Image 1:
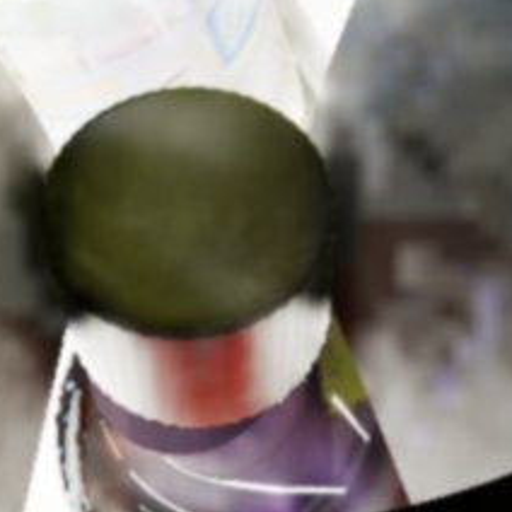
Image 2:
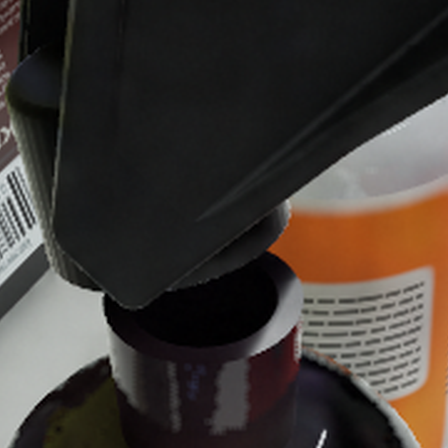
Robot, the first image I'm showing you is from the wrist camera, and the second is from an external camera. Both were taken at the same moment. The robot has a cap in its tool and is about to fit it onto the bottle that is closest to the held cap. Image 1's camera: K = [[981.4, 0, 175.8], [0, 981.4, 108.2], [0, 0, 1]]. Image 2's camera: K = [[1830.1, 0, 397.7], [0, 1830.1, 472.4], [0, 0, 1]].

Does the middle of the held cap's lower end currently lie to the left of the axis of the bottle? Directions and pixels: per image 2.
yes
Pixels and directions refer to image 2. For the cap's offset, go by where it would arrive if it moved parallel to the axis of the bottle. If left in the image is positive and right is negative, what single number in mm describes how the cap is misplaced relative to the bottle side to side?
+3.3 mm
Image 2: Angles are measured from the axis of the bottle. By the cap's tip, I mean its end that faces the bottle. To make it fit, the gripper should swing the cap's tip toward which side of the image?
Left
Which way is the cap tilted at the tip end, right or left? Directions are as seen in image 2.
Right
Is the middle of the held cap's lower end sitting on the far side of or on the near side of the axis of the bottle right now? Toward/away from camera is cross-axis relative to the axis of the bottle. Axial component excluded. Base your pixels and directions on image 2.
far side
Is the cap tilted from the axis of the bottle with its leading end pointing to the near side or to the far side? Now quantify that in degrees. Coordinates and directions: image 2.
10.7 degrees to the near side
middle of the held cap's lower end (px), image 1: [198, 301]
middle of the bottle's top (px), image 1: [183, 349]
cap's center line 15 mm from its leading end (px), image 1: [189, 225]
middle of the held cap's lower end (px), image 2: [170, 233]
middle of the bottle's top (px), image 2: [203, 297]
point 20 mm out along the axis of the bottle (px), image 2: [196, 145]
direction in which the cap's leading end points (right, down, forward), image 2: [0.15, 0.81, 0.57]
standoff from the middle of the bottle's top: 6.7 mm
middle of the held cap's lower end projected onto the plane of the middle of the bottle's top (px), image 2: [173, 281]
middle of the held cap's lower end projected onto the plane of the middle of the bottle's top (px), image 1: [213, 320]
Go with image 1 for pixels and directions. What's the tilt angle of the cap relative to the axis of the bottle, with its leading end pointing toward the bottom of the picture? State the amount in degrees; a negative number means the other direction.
8.4
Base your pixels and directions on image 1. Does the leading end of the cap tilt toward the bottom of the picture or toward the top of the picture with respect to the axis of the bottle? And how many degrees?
8.4 degrees down
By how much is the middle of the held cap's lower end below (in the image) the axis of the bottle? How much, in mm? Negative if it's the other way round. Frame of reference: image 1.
-2.9
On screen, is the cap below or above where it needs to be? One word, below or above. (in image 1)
above
